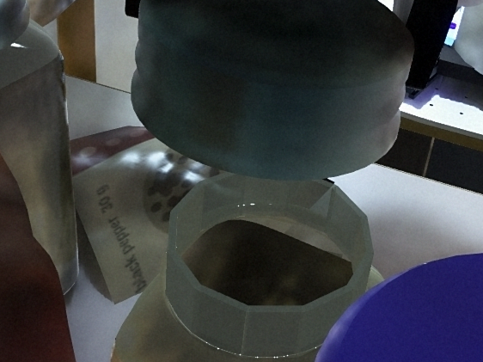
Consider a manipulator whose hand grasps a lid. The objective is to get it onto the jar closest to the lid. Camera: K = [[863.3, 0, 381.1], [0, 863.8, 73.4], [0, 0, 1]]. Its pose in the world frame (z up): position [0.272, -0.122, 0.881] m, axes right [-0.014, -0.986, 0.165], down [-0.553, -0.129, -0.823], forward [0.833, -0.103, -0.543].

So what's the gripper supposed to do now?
Swing the lid's upper end 3° to the left and 6° nearer to the camera, pivoting on its lower end. Move the lid 3 mm to the right and 2 mm further from the camera. Then push it straight on.
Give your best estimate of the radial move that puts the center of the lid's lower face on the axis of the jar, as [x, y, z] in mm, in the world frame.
[2.5, -3.3, 0.0]
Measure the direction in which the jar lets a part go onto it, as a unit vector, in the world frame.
[0.00, 0.00, -1.00]
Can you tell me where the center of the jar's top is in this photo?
[272, 232]
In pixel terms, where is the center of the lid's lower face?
[269, 102]
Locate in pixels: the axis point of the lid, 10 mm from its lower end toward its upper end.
[278, 49]
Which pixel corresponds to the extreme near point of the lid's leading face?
[258, 179]
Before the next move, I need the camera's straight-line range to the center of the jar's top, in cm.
16.7 cm
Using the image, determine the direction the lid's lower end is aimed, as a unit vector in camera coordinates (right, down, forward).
[-0.20, 0.87, 0.44]
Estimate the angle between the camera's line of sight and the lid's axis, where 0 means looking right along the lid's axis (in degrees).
60°
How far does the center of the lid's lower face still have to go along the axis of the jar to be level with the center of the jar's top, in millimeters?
32 mm
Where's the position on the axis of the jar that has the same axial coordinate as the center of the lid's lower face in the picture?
[290, 96]
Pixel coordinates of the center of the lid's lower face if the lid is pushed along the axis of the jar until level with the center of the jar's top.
[253, 240]
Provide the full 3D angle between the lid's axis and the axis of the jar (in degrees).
7°
